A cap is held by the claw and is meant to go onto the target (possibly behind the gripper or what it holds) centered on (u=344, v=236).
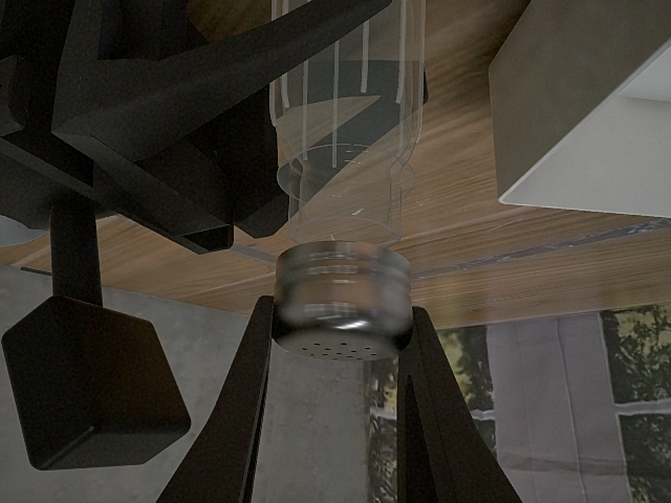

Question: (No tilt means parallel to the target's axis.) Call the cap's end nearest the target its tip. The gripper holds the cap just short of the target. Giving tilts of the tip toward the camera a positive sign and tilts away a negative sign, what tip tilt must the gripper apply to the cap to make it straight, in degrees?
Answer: +5°

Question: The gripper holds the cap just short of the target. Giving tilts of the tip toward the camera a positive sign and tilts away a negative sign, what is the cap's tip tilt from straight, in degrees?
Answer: -5°

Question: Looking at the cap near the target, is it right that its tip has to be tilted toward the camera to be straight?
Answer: Yes

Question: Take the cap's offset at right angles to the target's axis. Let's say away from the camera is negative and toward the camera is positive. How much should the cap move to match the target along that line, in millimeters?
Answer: -5.5 mm
